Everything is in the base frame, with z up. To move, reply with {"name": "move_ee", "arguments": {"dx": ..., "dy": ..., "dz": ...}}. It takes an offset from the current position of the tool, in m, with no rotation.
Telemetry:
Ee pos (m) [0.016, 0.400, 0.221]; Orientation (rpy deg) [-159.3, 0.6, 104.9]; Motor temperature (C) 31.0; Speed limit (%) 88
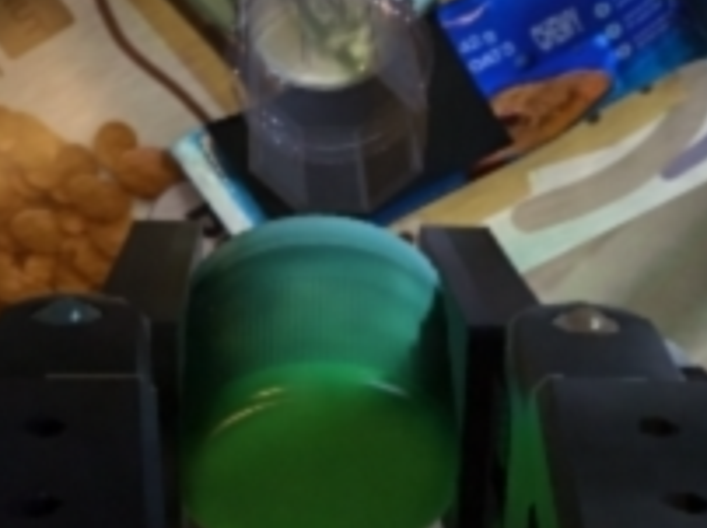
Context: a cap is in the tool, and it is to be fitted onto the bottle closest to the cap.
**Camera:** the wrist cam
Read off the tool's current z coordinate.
0.221

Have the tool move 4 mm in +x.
{"name": "move_ee", "arguments": {"dx": 0.004, "dy": 0.000, "dz": 0.000}}

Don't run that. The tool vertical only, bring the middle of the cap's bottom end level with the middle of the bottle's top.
{"name": "move_ee", "arguments": {"dx": 0.000, "dy": 0.000, "dz": -0.026}}
